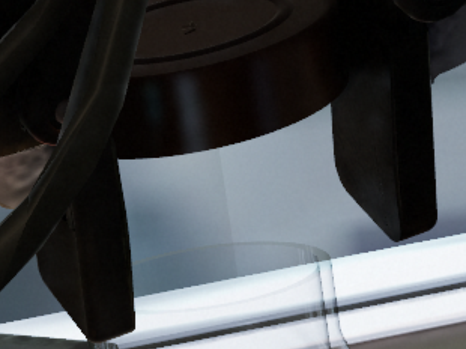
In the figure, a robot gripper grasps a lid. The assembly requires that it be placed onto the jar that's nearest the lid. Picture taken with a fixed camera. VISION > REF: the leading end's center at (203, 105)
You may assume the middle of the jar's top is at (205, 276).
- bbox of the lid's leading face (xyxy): [58, 53, 349, 160]
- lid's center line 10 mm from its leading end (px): (190, 41)
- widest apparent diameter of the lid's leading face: 298 px
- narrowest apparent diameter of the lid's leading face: 88 px
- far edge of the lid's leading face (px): (196, 62)
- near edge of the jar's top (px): (209, 309)
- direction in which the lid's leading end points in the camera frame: [0.20, 0.91, 0.36]

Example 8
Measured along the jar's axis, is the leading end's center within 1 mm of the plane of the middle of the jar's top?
no
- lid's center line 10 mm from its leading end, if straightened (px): (194, 39)
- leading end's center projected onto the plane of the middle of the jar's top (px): (229, 281)

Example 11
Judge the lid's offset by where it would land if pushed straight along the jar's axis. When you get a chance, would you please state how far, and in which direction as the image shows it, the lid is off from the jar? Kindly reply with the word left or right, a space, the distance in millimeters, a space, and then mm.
right 3.5 mm

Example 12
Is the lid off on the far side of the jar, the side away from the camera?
No

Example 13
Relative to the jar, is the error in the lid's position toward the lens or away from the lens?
Toward the lens

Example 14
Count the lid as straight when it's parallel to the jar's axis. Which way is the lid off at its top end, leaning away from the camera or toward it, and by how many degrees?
Toward the camera, 5°

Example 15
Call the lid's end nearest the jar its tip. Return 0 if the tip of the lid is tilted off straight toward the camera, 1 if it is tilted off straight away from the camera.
1

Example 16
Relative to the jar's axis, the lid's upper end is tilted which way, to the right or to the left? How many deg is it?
4° left
